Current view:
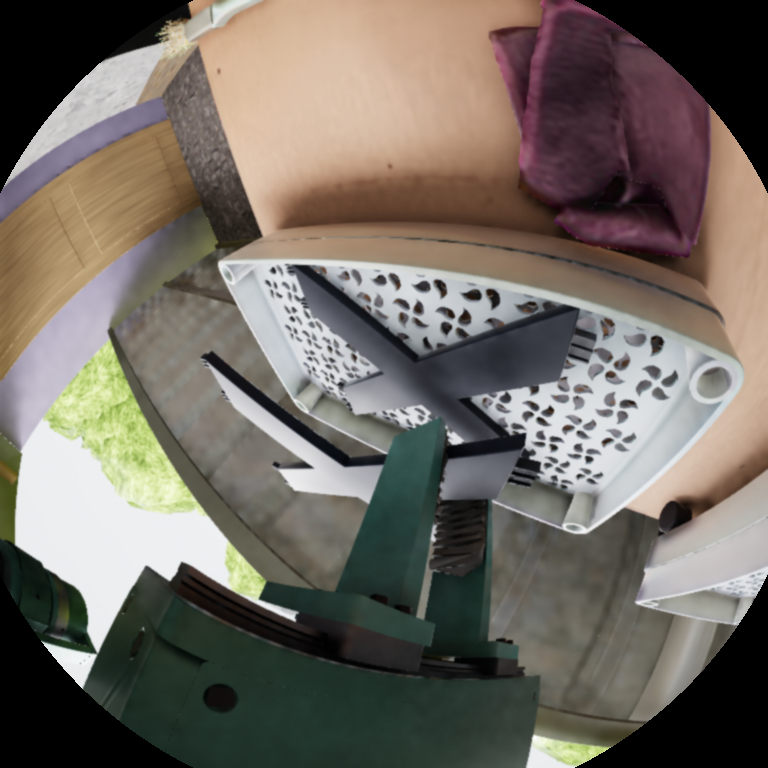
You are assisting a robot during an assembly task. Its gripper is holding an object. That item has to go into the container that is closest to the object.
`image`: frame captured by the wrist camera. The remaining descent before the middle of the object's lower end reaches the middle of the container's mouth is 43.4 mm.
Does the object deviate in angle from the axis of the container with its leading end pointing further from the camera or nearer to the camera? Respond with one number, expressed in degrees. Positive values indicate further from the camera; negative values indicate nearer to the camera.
9
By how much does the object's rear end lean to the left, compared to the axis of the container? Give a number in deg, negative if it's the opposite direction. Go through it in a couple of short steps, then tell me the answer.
Leading end at (358, 474)
10 mm back along its center line: (350, 487)
If it were straight, that would be at (348, 487)
The difference has a component of 2.0 px to the right
At about 1.73 px/mm, that's 2.0 / 1.73 = 1.2 mm
Its rear end leans asin(1.2 / 10) = 7° that way, so its leading end points to the left
Answer: -7
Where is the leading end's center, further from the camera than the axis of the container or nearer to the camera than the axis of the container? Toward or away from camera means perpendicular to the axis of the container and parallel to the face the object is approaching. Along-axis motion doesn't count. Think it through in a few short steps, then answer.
Leading end at (358, 474), container at (400, 402)
Gap along the axis ≈ 43.4 mm
Pushed straight in, it lands at (397, 420)
Its miss has a component of 16.9 px further from the camera
Scale that way ≈ 0.73 px/mm
Offset = 16.9 / 0.73 = 23.2 mm
Answer: further
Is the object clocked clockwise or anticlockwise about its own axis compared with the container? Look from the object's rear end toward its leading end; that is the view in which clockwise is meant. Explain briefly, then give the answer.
Across its leading end, its midline runs from (255, 431) to (502, 519)
Matched to the container, that would run from (258, 435) to (504, 516)
So it's rolled about 3° clockwise
Answer: clockwise
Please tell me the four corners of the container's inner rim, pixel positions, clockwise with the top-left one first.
(217, 264), (743, 370), (579, 534), (299, 407)
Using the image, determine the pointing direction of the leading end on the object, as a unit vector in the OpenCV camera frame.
[0.41, -0.67, 0.62]
